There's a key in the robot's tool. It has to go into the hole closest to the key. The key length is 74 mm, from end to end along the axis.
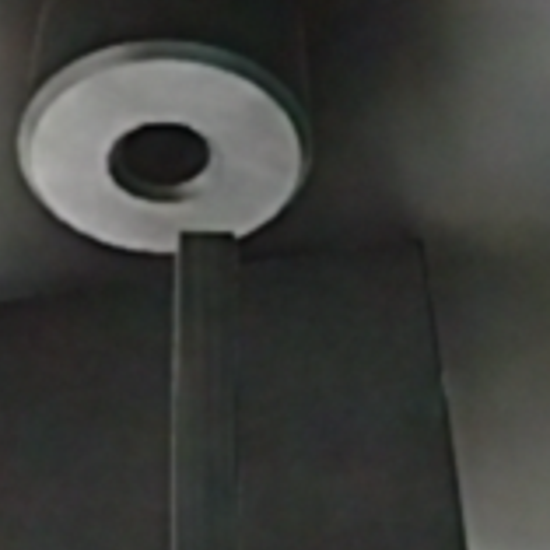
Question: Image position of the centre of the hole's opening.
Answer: [165, 163]
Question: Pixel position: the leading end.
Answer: [205, 242]
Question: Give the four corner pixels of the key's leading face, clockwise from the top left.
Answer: [178, 227], [236, 229], [231, 257], [175, 255]
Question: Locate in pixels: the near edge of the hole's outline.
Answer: [165, 123]
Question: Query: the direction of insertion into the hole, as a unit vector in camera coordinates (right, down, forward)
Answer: [-0.07, -0.84, 0.54]
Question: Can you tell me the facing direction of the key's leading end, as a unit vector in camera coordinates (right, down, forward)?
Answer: [-0.04, -0.93, 0.36]
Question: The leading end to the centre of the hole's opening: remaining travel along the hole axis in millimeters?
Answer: 15.7 mm
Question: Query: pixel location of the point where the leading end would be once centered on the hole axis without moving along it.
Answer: [162, 243]
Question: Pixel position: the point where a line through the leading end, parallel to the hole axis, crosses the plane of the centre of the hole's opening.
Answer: [205, 163]
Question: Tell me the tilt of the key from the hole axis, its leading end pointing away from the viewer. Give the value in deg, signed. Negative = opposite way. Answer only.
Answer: -11.4
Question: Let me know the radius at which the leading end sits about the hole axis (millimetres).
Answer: 6.0
